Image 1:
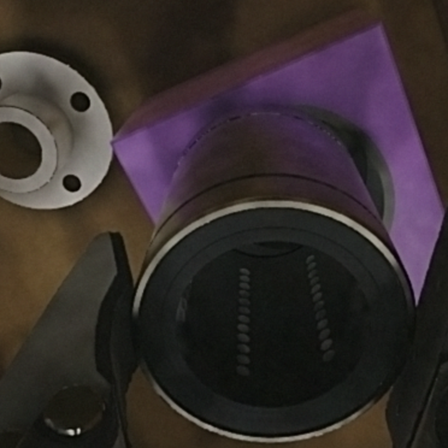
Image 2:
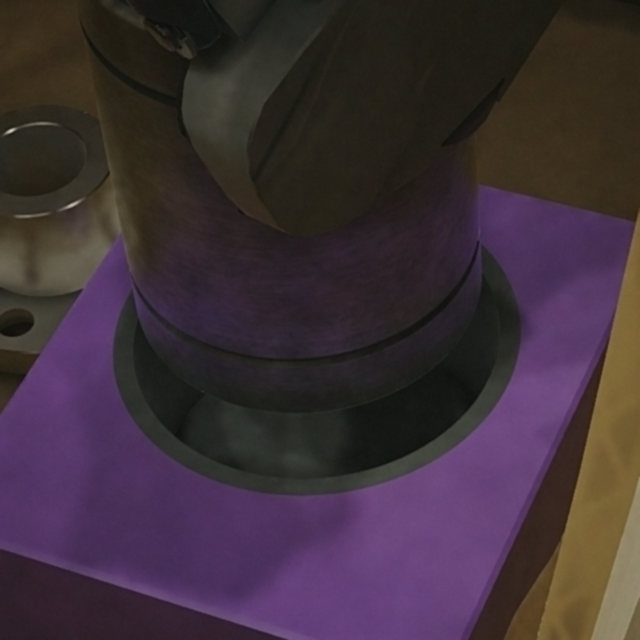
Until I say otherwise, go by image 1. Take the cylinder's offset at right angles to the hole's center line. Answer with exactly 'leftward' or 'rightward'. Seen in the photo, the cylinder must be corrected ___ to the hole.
rightward

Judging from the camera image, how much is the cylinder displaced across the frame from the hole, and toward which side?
6.4 mm toward the left

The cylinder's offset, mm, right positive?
-6.4 mm

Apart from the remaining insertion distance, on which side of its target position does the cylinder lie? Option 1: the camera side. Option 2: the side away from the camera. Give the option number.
1
